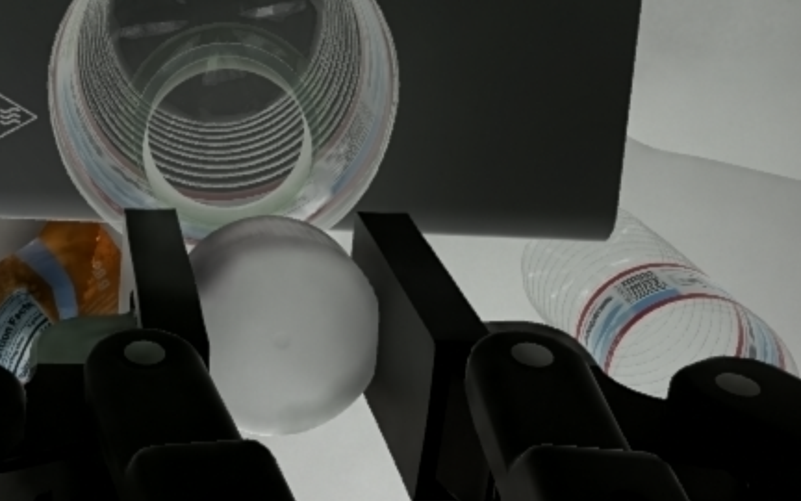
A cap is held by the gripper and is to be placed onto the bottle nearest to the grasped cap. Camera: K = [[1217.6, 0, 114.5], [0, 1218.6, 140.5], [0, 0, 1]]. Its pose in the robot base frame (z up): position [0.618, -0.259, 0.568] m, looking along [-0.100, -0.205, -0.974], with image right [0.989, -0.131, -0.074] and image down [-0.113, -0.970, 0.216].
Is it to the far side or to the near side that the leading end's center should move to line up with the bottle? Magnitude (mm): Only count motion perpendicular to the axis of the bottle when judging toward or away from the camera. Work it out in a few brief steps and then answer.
Leading end at (265, 313), bottle at (225, 136)
Gap along the axis ≈ 22.8 mm
Pushed straight on, it lands at (258, 260)
Its miss has a component of 127.2 px to the far side
Scale that way ≈ 6.37 px/mm
Offset = 127.2 / 6.37 = 20.0 mm
Final answer: 20.0 mm to the near side
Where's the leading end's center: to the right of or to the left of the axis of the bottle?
right
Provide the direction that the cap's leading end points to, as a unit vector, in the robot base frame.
[-0.14, -0.03, -0.99]
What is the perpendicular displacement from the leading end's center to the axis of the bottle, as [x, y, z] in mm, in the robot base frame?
[-2.9, 20.0, 0.0]
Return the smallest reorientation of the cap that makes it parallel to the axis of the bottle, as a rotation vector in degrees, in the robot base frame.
[2, -8, 0]
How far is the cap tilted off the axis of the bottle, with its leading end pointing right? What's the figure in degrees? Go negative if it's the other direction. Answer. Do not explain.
-8
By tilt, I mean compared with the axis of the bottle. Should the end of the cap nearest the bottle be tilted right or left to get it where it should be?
right
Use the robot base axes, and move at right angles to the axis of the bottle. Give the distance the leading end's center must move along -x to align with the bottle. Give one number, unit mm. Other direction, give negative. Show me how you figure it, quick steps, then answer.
Move right ≈ -3.0 mm, along [1.00, -0.01, 0.00]
Move to the far side ≈ -20.0 mm, along [-0.01, -1.00, 0.00]
x: -3.0 × 1.0 + -20.0 × -0.01 = -2.8 mm
Final answer: +2.8
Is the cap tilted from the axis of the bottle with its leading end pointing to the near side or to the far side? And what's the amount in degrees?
2° to the far side
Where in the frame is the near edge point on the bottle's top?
(215, 43)
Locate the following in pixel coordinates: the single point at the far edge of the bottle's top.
(235, 225)
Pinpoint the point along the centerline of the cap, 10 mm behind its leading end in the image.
(280, 337)
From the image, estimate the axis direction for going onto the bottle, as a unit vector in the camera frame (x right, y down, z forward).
[0.07, -0.22, 0.97]
